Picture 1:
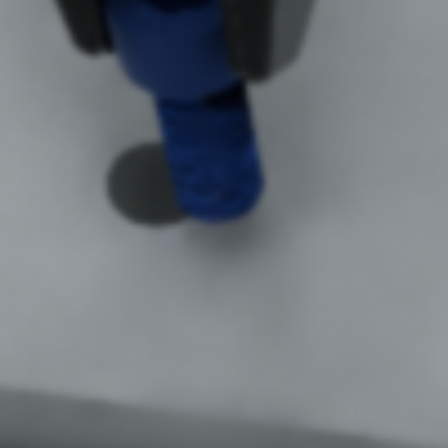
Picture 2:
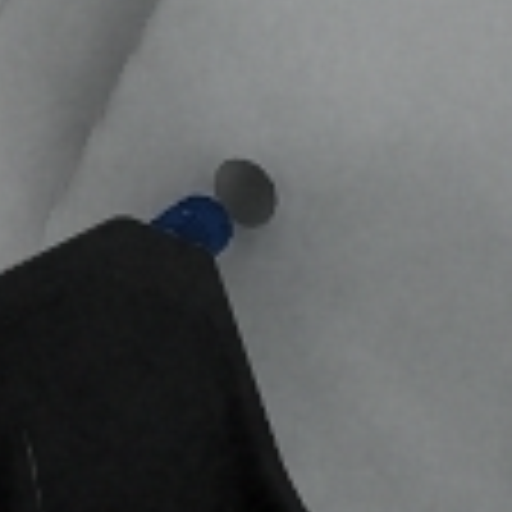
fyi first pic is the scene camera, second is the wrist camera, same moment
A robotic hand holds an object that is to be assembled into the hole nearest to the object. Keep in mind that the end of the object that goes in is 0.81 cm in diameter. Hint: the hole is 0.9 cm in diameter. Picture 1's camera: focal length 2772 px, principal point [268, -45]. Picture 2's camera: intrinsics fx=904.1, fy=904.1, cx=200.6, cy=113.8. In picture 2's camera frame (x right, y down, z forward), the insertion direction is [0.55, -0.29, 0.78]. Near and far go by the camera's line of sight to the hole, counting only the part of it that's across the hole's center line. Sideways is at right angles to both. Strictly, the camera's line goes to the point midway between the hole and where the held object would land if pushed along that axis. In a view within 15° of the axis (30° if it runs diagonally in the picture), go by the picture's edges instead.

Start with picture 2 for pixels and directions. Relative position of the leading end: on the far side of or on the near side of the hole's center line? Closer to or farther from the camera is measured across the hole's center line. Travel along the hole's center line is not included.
far side
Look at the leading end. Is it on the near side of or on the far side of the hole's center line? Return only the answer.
far side
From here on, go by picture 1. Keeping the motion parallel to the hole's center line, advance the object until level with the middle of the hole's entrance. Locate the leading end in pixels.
[219, 206]
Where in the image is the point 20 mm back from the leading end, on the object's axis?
[190, 45]
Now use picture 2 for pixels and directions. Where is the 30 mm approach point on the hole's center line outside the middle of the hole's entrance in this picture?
[86, 303]
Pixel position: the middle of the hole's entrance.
[243, 193]
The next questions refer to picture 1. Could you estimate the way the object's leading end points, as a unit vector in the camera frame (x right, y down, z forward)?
[0.11, 0.68, 0.72]
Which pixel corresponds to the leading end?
[220, 191]
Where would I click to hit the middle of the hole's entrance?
[156, 183]
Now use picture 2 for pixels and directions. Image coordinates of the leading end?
[202, 224]
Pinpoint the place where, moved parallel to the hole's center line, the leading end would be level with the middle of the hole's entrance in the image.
[213, 216]
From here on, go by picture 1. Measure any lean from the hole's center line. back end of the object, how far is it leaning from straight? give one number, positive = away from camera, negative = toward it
+6°
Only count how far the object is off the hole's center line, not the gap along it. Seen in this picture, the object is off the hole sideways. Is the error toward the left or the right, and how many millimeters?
Toward the right, 5.8 mm
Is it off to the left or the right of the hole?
right
